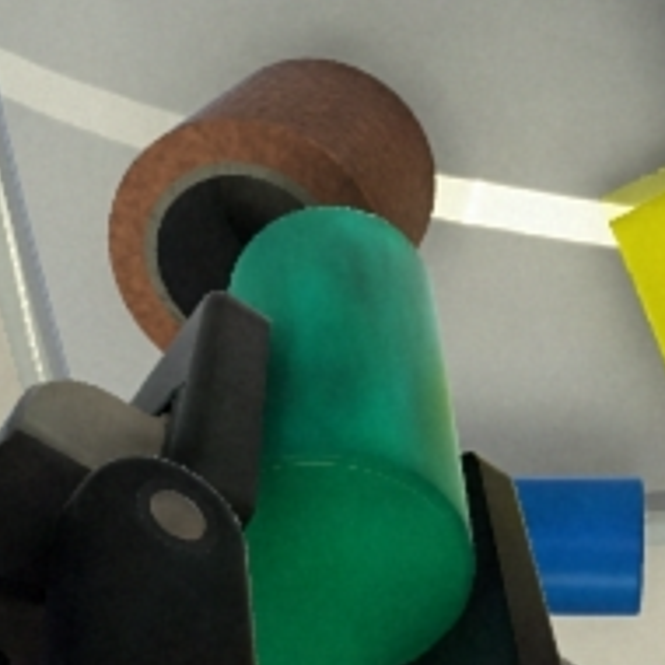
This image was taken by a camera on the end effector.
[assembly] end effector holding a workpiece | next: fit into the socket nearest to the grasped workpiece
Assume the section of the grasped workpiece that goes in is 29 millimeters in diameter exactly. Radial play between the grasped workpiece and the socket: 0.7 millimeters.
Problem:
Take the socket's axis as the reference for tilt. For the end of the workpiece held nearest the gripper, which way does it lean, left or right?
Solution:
right
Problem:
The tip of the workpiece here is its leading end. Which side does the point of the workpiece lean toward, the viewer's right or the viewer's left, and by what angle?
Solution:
The viewer's left, 14°
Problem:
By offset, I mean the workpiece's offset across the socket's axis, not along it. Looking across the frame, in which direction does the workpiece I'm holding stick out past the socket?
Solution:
To the right.
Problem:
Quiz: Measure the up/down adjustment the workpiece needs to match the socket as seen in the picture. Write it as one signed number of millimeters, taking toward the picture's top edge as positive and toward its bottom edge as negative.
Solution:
-4 mm
